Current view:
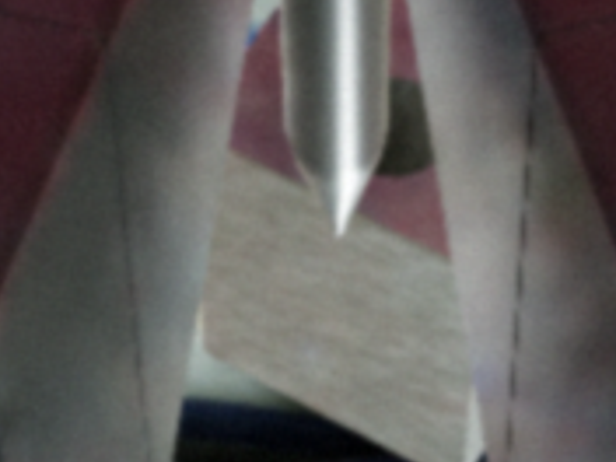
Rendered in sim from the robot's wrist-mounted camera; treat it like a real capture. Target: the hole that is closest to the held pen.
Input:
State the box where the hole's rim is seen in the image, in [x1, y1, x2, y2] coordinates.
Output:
[335, 77, 451, 177]
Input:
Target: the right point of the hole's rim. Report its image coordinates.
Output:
[452, 128]
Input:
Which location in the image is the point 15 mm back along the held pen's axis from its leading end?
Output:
[336, 133]
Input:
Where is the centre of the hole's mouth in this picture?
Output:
[393, 126]
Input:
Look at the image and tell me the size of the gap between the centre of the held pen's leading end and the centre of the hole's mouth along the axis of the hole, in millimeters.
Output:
0.3 mm
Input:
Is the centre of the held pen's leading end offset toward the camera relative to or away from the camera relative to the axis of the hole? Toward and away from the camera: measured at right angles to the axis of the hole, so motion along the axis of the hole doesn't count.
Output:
toward
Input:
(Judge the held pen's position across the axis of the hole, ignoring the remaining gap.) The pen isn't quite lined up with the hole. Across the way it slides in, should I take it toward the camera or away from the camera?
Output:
away
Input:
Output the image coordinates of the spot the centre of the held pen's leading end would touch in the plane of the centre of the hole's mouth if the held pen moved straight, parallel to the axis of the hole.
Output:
[338, 233]
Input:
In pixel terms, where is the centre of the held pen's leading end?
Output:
[338, 230]
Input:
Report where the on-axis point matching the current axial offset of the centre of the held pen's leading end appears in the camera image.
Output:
[393, 124]
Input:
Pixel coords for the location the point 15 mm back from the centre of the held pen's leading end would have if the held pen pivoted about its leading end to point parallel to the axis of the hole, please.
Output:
[340, 131]
